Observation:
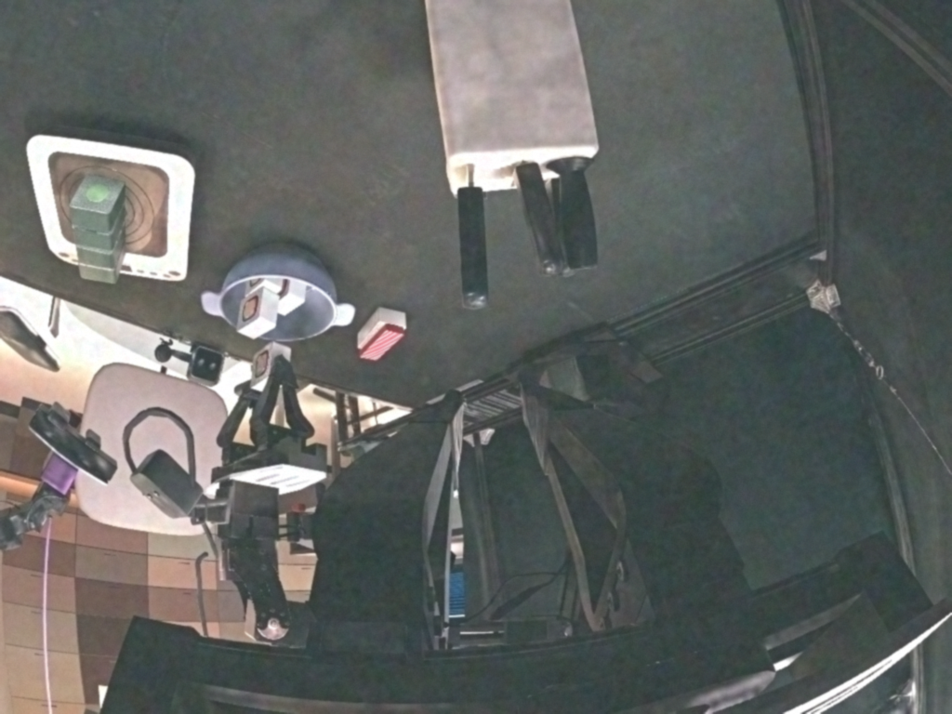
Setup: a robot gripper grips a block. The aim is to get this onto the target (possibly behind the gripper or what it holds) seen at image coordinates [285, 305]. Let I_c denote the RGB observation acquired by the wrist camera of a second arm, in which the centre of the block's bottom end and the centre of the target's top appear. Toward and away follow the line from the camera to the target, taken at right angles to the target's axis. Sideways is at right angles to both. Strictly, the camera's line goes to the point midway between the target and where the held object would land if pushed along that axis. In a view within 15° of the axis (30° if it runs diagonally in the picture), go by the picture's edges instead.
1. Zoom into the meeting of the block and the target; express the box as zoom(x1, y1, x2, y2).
zoom(230, 260, 350, 380)
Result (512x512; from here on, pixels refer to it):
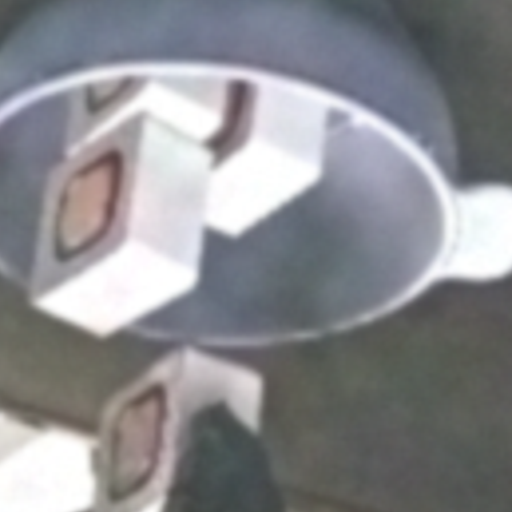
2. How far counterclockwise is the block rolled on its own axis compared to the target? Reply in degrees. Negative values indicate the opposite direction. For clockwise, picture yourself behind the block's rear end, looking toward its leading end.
1
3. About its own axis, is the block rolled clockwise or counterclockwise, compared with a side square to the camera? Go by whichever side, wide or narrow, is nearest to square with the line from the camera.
clockwise
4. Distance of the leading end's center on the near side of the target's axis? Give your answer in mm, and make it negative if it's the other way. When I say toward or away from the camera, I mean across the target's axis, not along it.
-6.1
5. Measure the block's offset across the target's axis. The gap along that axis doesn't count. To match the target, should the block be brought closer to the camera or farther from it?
Closer
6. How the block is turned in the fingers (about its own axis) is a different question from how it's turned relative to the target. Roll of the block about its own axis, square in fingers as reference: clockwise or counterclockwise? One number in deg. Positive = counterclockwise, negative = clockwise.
1
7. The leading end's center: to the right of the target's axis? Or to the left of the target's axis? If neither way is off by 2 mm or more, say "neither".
left
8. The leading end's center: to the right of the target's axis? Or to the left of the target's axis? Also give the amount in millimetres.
left, 9.1 mm
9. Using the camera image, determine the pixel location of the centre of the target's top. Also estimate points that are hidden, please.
[240, 193]
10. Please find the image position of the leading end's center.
[182, 384]
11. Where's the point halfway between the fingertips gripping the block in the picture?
[177, 442]
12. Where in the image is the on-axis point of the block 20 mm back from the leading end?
[174, 464]
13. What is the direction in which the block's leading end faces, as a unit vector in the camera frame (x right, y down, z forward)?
[-0.11, -0.89, 0.44]
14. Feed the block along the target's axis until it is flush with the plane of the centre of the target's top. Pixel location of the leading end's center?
[201, 203]
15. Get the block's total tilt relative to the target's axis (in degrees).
1°
